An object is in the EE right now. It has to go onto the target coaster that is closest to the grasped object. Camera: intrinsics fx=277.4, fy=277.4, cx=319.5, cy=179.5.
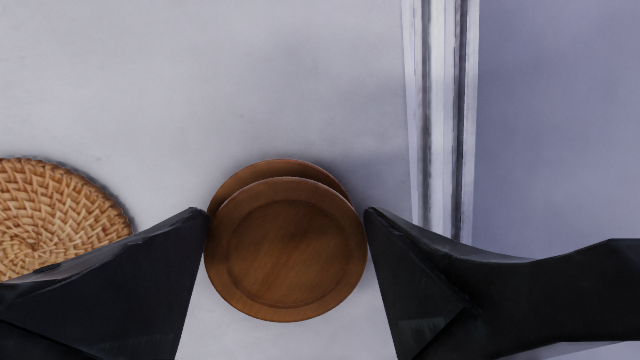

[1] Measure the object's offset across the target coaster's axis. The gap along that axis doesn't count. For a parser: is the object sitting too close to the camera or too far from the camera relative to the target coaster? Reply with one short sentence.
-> It is too far from the camera.

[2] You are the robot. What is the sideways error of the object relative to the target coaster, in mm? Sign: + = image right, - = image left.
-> +4 mm

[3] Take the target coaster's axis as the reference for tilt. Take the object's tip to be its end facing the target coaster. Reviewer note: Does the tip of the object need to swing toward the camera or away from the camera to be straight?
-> The tip needs to swing 2° away from the camera.

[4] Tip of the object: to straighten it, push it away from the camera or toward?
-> Away

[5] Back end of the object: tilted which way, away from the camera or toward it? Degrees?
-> Away from the camera, 2°
